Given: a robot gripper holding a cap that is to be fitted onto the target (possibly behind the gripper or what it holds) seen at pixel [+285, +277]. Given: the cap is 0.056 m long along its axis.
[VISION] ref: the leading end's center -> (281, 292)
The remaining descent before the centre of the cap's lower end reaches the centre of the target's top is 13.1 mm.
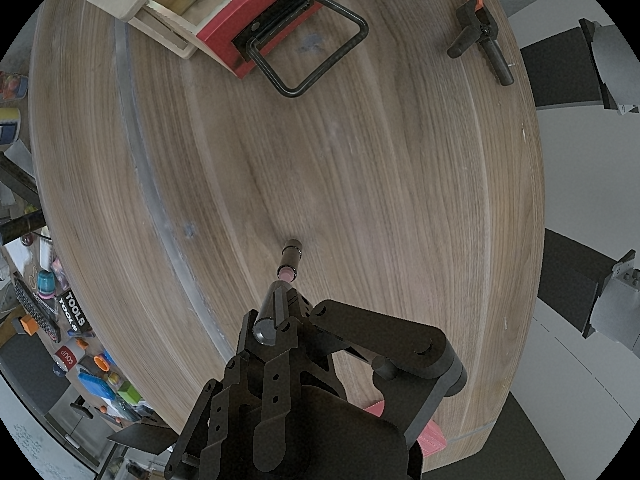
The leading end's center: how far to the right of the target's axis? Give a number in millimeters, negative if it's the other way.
-1
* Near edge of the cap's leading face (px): (283, 280)
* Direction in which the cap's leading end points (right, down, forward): [-0.04, -0.19, 0.98]
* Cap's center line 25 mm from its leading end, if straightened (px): (276, 311)

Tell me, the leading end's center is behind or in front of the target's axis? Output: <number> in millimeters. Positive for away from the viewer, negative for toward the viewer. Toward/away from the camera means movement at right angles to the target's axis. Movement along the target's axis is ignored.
6

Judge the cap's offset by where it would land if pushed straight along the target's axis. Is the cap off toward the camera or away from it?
away
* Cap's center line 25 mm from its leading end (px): (276, 307)

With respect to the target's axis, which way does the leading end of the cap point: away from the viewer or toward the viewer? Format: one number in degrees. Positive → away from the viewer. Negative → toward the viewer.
7

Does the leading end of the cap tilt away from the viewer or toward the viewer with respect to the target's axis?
Away
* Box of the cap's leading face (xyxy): [268, 280, 293, 303]
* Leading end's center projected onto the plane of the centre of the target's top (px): (283, 283)
